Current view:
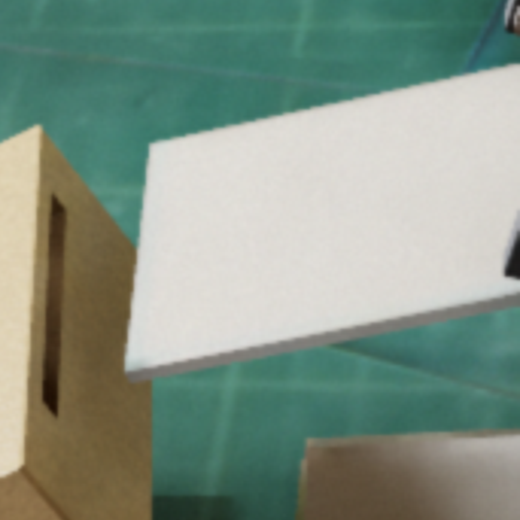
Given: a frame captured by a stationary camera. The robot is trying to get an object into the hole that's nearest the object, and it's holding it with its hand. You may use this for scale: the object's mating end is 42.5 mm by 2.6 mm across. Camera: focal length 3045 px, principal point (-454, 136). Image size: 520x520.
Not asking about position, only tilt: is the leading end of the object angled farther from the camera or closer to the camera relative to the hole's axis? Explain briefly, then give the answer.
If it were straight, the object would be seen about 71° from end-on
It's seen about 73° from end-on
Its back end leans 73 - 71 = 2° farther from the camera, so its leading end points closer to the camera
=> Closer
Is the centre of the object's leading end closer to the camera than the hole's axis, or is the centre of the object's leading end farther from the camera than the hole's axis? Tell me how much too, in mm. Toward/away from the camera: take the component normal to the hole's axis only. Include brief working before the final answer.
Leading end at (136, 260), hole at (54, 300)
Gap along the axis ≈ 11.2 mm
Pushed straight in, it lands at (65, 292)
Its miss has a component of 13.7 px farther from the camera
Scale that way ≈ 2.64 px/mm
Offset = 13.7 / 2.64 = 5.2 mm
=> Farther, 5.2 mm
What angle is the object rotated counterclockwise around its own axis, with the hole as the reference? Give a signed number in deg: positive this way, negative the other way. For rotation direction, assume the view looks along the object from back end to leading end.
+5
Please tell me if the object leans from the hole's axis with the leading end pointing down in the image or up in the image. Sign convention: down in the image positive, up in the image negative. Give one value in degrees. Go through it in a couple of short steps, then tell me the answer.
Leading end at (136, 260)
30 mm back along its center line: (353, 214)
If it were straight, that would be at (336, 171)
The difference has a component of 46.6 px down in the image
At about 7.68 px/mm, that's 46.6 / 7.68 = 6.1 mm
Its back end leans asin(6.1 / 30) = 12° that way, so its leading end points up in the image
=> -12
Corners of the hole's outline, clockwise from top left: (51, 190), (66, 210), (57, 419), (41, 399)
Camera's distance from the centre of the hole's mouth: 42.0 cm
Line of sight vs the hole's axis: 69°
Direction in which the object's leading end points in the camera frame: [-0.86, 0.22, 0.46]
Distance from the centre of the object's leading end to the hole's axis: 5.2 mm
